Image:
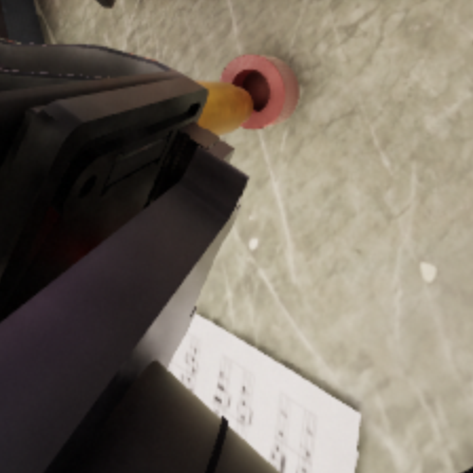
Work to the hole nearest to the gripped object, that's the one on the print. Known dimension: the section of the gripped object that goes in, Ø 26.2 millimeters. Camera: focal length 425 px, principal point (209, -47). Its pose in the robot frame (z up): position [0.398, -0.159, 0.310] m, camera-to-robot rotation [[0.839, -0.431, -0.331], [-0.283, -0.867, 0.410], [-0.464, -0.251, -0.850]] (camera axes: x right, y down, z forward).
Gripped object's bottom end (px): (237, 105)
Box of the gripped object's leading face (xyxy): [221, 87, 253, 124]
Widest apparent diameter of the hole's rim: 45 px
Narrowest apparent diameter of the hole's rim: 39 px
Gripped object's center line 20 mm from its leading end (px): (224, 107)
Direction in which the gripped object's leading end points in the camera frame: [0.47, 0.25, 0.85]

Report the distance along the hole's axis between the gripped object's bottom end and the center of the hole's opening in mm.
Unclear from this far: probably 0 to 24 mm. A closer look would help.
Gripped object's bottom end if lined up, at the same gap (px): (249, 91)
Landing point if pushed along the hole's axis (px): (237, 105)

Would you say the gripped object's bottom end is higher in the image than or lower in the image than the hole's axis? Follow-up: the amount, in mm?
8.2 mm lower

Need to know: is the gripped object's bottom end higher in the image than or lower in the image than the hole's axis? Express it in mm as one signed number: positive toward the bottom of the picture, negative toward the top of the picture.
+8.2

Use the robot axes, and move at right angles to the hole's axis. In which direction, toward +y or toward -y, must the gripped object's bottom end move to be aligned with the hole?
+y

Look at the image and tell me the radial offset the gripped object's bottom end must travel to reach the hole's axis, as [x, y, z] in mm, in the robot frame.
[11.6, 5.8, 0.0]

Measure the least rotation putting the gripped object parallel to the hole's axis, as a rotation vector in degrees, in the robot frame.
[0, 1, 0]

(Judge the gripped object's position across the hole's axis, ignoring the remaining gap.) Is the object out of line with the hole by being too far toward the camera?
No
